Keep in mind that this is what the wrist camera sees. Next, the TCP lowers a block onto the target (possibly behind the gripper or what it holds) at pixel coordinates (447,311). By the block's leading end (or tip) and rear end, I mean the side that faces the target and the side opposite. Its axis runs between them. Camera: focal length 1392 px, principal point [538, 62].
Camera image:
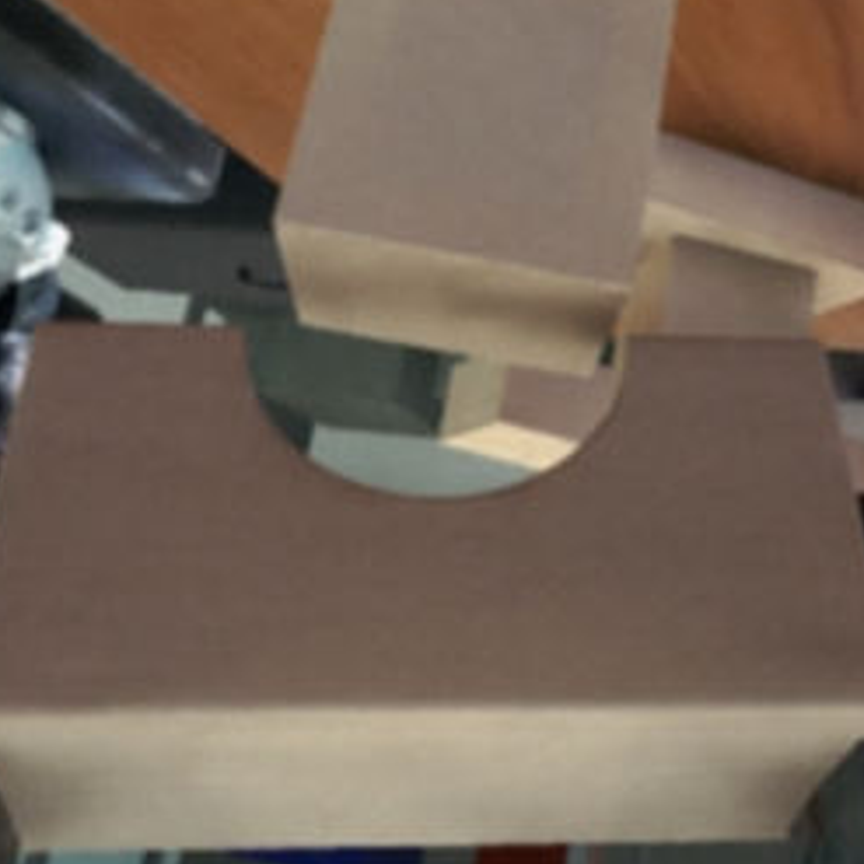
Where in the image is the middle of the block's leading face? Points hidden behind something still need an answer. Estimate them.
[431, 421]
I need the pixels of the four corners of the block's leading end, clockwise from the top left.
[31, 316], [826, 335], [748, 505], [82, 498]
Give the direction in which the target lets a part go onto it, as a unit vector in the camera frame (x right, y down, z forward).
[0.17, -0.88, 0.44]
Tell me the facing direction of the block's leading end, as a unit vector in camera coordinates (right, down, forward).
[-0.04, -0.72, 0.69]
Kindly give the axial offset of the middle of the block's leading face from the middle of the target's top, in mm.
9.6 mm
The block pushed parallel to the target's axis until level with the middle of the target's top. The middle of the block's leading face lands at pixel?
[453, 312]
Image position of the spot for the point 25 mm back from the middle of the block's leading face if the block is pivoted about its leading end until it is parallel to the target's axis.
[364, 746]
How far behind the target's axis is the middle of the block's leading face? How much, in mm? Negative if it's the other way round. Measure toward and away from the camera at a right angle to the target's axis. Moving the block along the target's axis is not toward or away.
-0.2
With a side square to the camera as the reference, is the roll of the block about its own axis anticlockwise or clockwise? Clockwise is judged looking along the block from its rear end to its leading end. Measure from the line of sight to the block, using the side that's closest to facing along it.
clockwise
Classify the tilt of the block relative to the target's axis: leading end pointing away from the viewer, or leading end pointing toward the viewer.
away
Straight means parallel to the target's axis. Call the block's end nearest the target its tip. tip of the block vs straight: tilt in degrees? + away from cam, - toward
+18°
